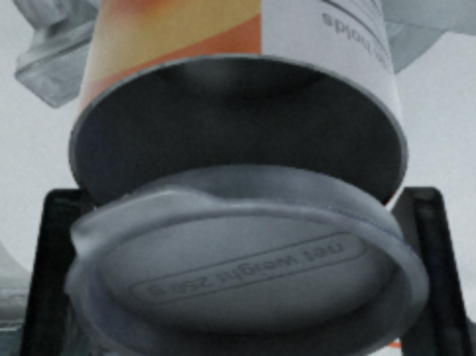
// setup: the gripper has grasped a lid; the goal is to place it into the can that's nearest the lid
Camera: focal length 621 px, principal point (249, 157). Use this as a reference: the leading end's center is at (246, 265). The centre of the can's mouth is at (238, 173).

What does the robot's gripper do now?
Swing the lid's rear end 4 degrees farther from the camera, pivoting on its leading end. Move the lid 1.7 mm left and 10.8 mm closer to the camera. Then slide it straight in.
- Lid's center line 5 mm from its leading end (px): (246, 288)
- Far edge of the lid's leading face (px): (245, 333)
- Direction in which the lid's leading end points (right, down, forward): [-0.01, -0.76, 0.66]
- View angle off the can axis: 55 degrees
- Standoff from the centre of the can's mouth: 14.0 mm
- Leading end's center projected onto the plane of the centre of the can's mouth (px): (247, 203)
